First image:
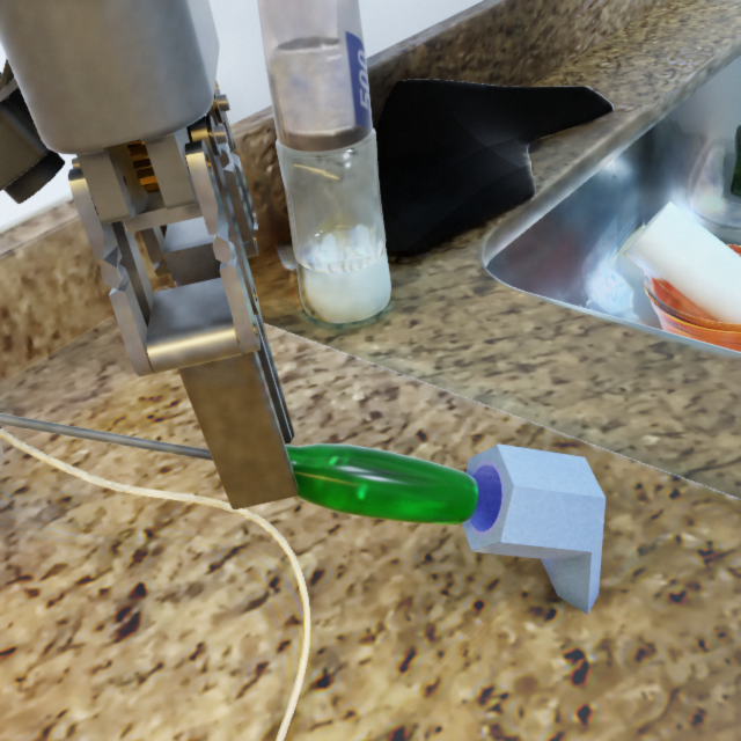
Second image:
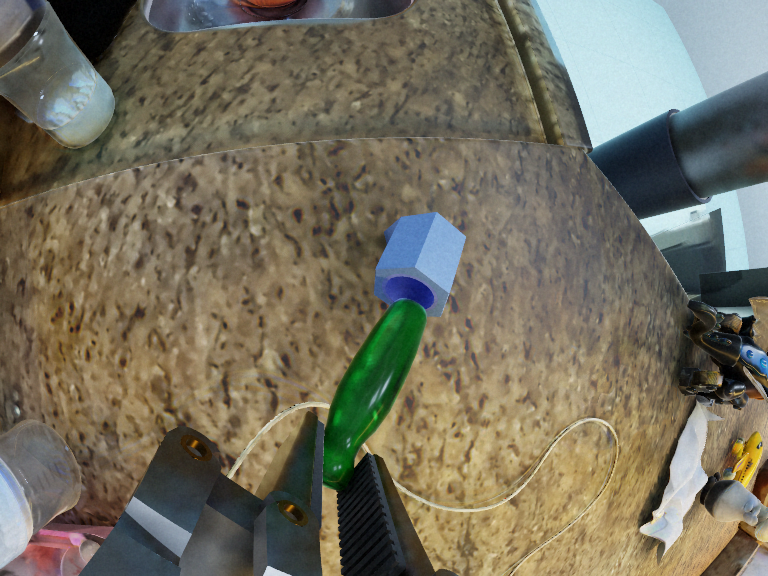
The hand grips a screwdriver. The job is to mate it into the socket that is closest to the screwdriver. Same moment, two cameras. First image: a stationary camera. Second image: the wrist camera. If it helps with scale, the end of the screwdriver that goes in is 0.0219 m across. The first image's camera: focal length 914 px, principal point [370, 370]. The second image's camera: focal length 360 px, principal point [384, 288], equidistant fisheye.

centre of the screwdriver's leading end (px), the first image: [472, 500]
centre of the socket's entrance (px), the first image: [484, 498]
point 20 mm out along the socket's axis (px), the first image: [434, 491]
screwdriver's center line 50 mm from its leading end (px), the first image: [338, 477]
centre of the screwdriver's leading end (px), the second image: [411, 307]
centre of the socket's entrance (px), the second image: [409, 294]
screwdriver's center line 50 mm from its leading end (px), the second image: [363, 400]
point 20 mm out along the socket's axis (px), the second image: [395, 328]
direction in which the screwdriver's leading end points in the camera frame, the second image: [0.42, -0.70, 0.57]
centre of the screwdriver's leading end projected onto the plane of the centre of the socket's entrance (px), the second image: [415, 296]
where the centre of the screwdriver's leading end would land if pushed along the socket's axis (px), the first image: [487, 502]
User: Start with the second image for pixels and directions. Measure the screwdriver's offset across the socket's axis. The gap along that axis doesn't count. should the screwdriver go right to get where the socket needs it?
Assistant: no
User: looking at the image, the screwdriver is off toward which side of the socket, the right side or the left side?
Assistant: the right side
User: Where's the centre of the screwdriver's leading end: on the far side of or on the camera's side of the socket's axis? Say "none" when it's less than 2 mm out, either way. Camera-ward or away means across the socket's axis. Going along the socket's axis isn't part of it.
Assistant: none
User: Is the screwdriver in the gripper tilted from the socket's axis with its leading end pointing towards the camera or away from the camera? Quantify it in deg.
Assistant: away, 1°
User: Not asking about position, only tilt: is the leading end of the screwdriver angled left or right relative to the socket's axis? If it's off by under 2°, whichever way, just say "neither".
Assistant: right
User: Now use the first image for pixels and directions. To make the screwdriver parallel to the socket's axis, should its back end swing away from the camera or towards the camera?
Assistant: towards
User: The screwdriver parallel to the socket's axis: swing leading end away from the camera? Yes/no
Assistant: yes
